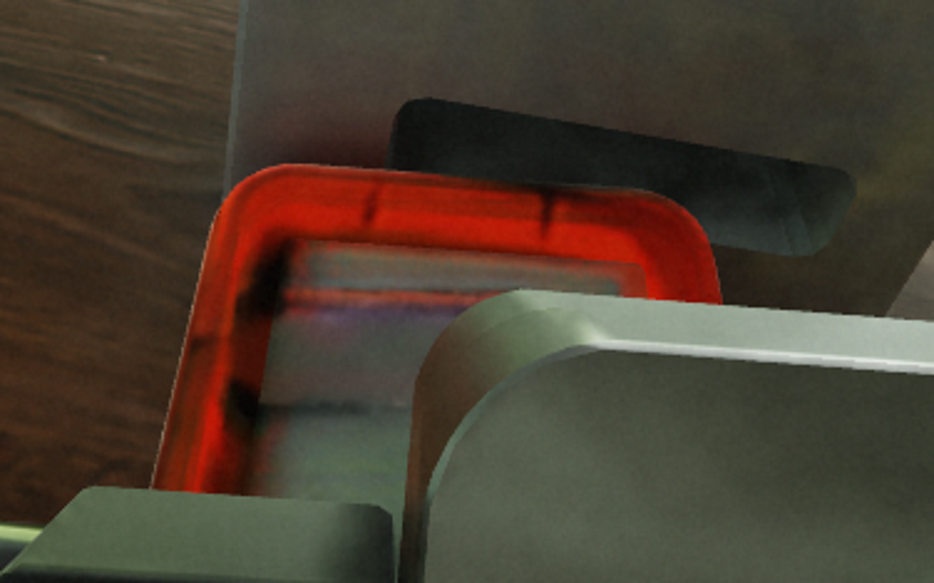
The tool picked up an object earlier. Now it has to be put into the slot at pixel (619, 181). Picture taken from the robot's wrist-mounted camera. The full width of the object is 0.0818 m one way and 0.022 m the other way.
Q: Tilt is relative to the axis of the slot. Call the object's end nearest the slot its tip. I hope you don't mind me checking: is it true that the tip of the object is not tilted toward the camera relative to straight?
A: No
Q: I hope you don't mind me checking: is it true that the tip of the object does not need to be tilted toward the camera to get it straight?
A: Yes
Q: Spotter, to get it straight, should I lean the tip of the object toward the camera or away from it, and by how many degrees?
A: Away from the camera, 9°
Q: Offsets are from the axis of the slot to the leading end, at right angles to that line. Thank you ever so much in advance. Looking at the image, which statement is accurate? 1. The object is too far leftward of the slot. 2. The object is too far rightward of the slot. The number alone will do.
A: 1
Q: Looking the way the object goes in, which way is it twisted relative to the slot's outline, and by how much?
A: Counterclockwise, 6°
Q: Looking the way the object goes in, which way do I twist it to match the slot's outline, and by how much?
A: Clockwise, 6°
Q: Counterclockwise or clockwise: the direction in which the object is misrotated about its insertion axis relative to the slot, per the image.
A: counterclockwise
